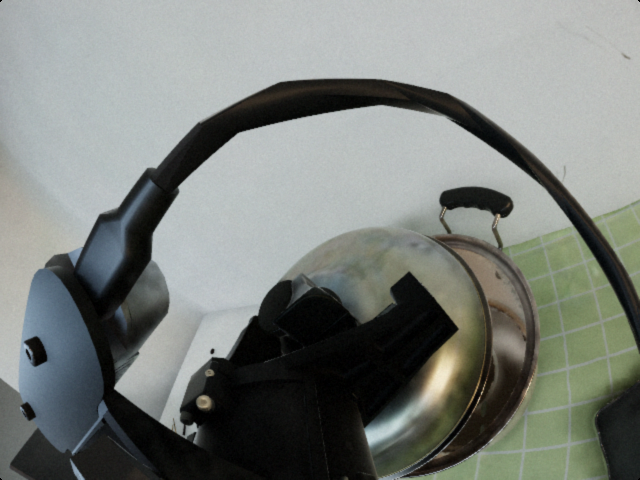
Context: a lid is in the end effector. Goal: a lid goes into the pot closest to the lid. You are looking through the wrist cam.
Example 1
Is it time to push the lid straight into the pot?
No. Tilt the lid's tail end 6.8° to the far side, pivoting on its leading end. Move the lid 25 mm toward the top of the picture and 13 mm to the near side. Then slide it straight in.
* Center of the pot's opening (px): [403, 342]
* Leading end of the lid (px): [349, 345]
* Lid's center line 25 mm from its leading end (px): [329, 335]
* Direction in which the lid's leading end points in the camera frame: [0.63, 0.56, 0.54]
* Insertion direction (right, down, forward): [0.69, 0.57, 0.44]
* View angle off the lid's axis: 39.2°
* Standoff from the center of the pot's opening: 41 mm
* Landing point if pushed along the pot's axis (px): [378, 360]
